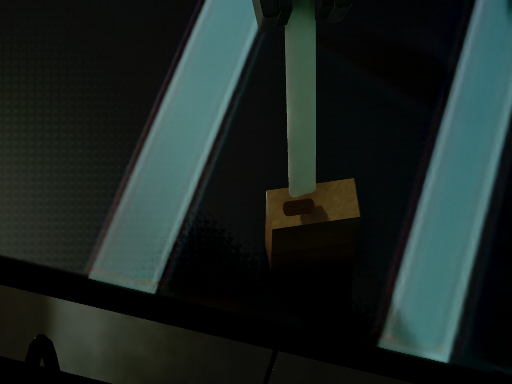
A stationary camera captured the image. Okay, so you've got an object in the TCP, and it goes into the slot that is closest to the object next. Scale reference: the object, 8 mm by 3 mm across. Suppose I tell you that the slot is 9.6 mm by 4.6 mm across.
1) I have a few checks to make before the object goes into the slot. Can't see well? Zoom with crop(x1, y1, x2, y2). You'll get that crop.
crop(220, 130, 330, 240)
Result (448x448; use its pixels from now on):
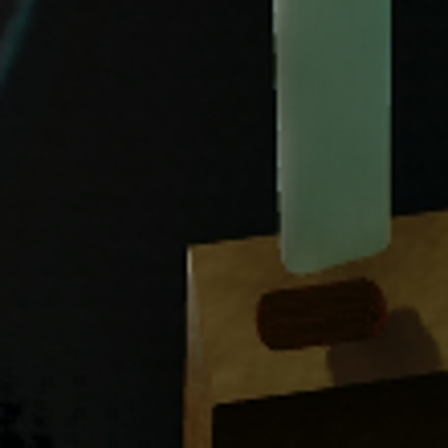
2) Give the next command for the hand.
Tilt the object's tail end 3.2° right and 15.1° towards the camera, pivoting on its leading end. Turn it 9.4° clockwise, as seen from its tail end. Move the object 4 mm towards the camera. Then push it straight in.
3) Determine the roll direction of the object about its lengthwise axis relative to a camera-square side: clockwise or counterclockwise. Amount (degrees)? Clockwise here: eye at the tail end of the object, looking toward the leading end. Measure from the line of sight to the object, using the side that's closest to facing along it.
counterclockwise, 17.8°
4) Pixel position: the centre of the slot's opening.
[321, 314]
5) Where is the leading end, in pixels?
[334, 246]
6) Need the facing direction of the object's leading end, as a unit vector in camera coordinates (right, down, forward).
[0.03, 0.51, 0.86]
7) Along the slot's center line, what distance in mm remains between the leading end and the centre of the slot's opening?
Can't tell exactly when looking along the axis: roughly 0 to 33 mm. A side view would settle it.
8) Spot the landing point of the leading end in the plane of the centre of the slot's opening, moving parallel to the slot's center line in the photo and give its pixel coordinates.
[333, 258]
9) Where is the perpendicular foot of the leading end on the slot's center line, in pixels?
[322, 303]
